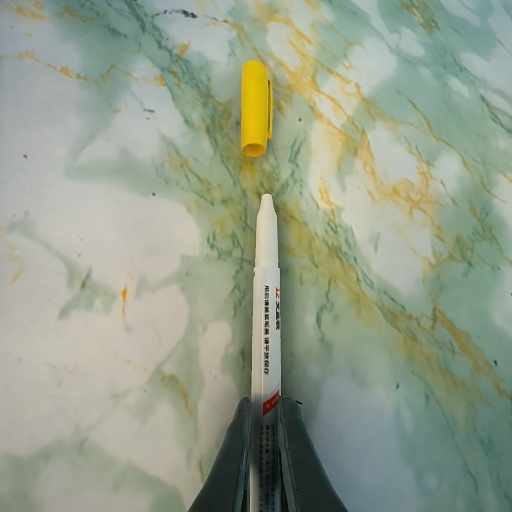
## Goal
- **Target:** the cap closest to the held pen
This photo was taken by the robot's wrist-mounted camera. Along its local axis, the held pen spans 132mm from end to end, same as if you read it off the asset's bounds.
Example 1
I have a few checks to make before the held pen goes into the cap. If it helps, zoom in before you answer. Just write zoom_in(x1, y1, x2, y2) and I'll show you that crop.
zoom_in(190, 110, 340, 260)
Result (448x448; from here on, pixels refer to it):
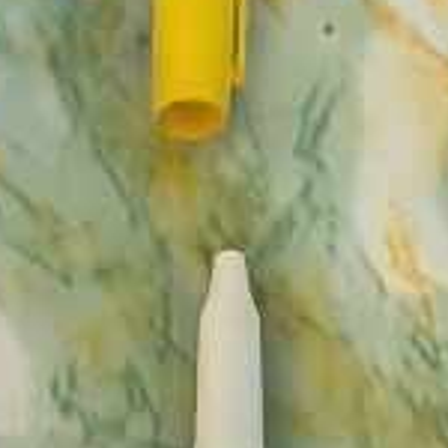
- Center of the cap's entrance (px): (191, 120)
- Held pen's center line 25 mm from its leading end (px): (229, 415)
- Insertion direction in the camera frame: [0.01, -0.98, 0.21]
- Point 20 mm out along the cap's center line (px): (189, 247)
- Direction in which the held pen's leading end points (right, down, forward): [0.01, -0.98, 0.21]
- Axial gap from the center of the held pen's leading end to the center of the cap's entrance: 20 mm
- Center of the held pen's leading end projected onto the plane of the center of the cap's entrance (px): (230, 113)
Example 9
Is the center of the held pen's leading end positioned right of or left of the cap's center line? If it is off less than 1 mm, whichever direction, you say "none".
Right
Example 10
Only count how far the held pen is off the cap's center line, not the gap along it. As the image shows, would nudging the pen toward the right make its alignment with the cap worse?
Yes
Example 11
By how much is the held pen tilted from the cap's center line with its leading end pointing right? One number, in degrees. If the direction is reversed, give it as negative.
0
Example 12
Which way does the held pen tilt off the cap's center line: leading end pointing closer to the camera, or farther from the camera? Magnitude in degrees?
0 degrees
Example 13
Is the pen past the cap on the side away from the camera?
No
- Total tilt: 0 degrees
